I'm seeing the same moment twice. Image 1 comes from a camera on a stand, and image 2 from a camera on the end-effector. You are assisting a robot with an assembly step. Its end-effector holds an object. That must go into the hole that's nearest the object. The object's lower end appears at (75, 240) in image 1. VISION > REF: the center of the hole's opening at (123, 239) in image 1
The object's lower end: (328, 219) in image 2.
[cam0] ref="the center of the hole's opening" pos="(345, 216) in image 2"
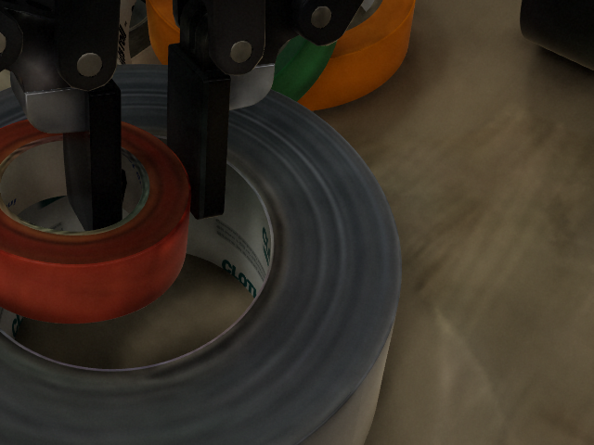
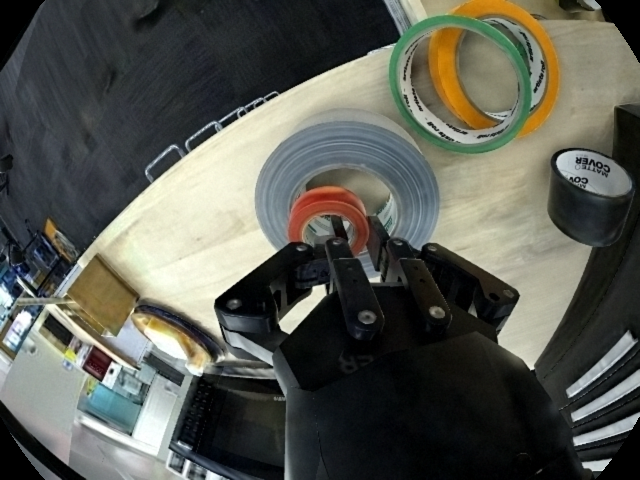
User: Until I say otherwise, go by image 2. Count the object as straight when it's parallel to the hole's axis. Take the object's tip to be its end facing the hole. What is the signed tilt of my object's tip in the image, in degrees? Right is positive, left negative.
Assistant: -9°

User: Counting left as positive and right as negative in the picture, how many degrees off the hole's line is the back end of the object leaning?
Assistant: -9°

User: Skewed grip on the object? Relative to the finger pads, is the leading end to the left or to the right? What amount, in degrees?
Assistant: 0°

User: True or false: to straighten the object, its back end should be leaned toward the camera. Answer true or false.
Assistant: false

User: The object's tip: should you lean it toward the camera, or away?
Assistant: toward

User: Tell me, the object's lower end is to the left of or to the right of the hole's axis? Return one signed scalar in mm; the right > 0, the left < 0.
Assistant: -11.8

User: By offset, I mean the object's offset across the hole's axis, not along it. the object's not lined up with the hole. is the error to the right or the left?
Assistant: to the left
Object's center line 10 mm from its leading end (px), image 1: (75, 209)
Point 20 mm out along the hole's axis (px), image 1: (115, 184)
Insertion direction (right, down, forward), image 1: [-0.05, 0.66, 0.75]
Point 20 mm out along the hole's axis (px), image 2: (343, 233)
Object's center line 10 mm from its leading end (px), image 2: (328, 227)
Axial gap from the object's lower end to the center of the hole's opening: 5.7 mm
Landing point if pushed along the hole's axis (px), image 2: (329, 214)
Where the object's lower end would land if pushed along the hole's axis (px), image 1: (78, 254)
